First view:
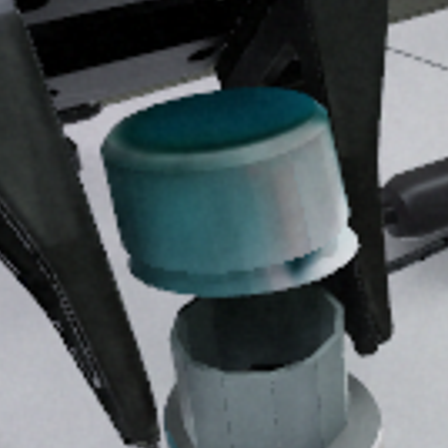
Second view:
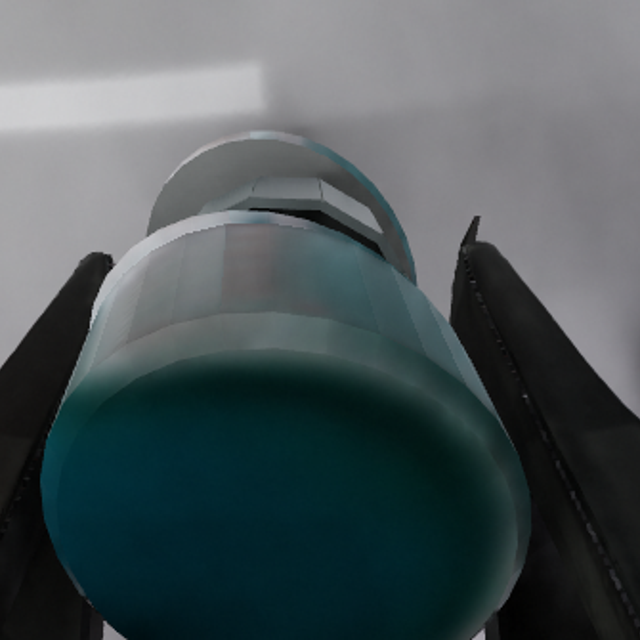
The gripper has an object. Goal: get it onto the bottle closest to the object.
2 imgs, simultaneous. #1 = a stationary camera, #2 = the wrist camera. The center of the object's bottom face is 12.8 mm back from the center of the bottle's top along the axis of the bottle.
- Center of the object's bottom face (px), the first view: (240, 248)
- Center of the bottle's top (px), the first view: (257, 322)
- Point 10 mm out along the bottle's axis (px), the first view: (251, 274)
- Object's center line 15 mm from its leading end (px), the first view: (227, 166)
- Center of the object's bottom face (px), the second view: (276, 406)
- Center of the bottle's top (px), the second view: (282, 326)
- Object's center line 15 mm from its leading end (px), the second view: (268, 498)
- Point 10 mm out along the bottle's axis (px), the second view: (280, 355)
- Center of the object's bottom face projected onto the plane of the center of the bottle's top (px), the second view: (279, 364)
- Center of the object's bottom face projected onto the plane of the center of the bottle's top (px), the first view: (248, 308)
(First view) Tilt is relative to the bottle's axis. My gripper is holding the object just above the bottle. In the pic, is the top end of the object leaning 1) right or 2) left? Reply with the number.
2
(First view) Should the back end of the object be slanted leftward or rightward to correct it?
It should be slanted rightward.
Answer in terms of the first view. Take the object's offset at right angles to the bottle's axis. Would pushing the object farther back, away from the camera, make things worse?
Yes
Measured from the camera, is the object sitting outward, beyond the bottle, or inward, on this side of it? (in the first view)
Outward
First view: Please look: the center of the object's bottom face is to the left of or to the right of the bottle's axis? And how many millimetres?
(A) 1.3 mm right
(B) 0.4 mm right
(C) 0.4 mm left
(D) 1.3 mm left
D
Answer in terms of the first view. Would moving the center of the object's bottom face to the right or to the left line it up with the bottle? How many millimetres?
Right, 1.3 mm
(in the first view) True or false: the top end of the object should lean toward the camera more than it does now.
True
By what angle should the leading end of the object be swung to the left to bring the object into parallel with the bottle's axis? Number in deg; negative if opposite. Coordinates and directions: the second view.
0
